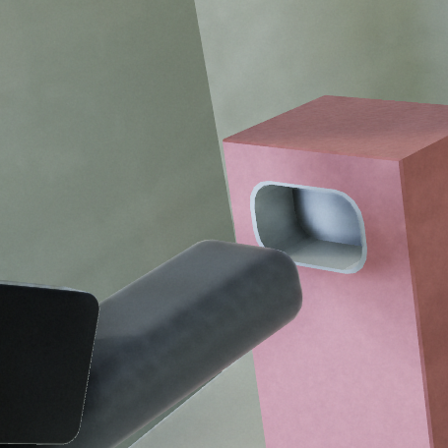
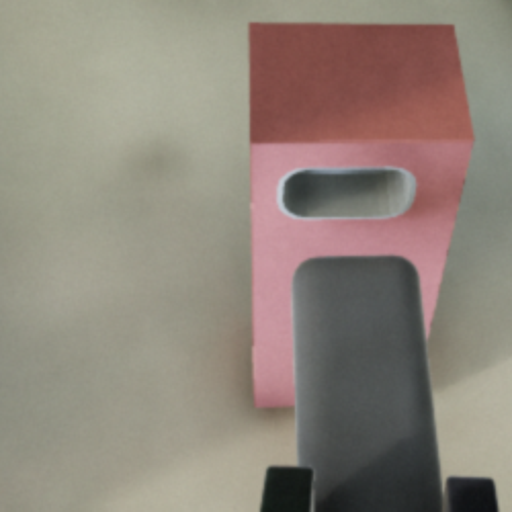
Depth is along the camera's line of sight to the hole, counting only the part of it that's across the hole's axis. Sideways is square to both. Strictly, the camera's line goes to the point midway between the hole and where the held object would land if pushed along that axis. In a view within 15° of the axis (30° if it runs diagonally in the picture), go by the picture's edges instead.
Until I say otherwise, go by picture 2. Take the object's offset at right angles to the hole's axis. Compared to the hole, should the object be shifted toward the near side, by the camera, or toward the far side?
Toward the near side, 3.1 mm.

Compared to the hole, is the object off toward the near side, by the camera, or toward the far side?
Toward the far side, 3.1 mm.

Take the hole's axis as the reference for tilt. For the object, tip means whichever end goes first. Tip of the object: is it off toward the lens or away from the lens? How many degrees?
Toward the lens, 4°

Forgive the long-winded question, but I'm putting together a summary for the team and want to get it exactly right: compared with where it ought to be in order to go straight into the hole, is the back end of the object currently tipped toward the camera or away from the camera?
Away
